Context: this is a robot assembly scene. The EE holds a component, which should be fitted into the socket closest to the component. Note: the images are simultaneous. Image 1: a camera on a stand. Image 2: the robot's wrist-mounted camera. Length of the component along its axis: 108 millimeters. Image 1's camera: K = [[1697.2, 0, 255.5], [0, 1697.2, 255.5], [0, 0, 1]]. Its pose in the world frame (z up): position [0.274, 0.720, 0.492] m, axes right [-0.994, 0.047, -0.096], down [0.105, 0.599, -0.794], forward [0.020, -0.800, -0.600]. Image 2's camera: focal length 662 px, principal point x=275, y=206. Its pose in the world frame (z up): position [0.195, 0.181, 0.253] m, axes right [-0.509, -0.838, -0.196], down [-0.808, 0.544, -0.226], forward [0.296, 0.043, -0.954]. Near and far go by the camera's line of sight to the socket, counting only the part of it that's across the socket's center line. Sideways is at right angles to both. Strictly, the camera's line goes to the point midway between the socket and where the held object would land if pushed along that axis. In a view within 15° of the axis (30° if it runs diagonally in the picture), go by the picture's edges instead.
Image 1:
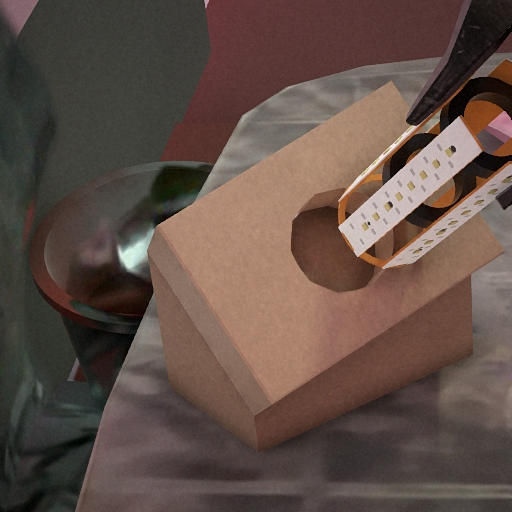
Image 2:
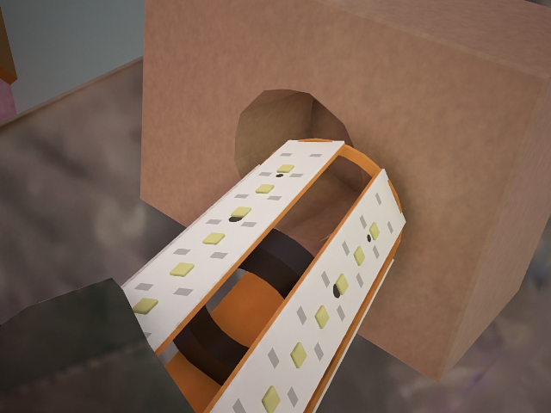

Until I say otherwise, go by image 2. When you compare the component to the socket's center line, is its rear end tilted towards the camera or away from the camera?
towards
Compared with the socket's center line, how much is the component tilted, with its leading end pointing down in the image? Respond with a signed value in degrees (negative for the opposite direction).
-10
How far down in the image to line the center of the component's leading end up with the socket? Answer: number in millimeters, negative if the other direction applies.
-14.0
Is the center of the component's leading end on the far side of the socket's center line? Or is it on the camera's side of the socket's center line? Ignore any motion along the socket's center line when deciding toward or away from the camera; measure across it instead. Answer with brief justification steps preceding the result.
Image 2: leading end at x=324, y=213, socket at x=293, y=167
Image 1: leading end at x=383, y=221, socket at x=342, y=240
Let g be the gap along the axis, d the offset away from image 2's camera, and s the offset downward in image 2
s ≈ 14.0 mm
In image 2 it looks -1.7 mm out along the axis: 0.68 g + 0.73 d - 0.04 s = -1.7
In image 1 it looks 16.7 mm out along the axis: 0.25 g - 0.79 d + 0.56 s = 16.7
Solving: g = 7.7 mm, d = -8.8 mm
So: camera's side
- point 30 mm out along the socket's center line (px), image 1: x=356, y=225
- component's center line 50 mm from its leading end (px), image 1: x=437, y=174
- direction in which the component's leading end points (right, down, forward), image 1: [-0.33, 0.33, 0.89]
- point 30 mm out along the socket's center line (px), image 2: x=214, y=206
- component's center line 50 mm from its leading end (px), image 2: x=232, y=331
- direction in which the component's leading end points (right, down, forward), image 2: [0.40, -0.42, 0.81]
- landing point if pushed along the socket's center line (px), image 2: x=342, y=202
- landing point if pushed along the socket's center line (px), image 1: x=379, y=225
